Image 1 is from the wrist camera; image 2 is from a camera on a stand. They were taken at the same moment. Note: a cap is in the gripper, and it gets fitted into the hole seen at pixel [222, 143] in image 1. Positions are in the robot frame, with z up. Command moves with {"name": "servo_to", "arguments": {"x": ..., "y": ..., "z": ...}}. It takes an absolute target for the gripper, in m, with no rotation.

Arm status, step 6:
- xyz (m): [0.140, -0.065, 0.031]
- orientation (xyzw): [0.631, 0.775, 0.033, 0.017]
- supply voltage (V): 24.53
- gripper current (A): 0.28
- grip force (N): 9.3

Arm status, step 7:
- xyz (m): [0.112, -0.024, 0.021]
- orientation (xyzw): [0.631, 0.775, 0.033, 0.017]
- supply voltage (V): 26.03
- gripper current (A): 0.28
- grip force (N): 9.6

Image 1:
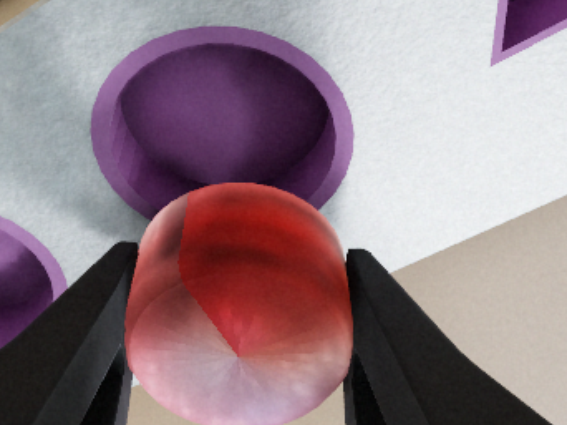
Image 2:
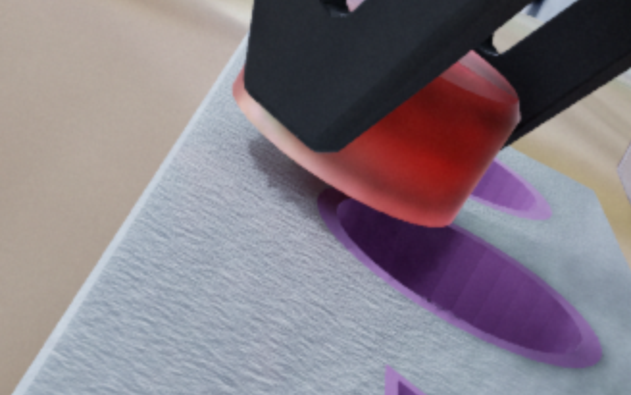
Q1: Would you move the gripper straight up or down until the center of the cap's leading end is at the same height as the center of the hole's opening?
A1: {"name": "servo_to", "arguments": {"x": 0.112, "y": -0.024, "z": 0.016}}
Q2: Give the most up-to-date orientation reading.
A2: [0.631, 0.775, 0.033, 0.017]
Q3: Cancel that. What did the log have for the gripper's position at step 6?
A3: [0.140, -0.065, 0.031]
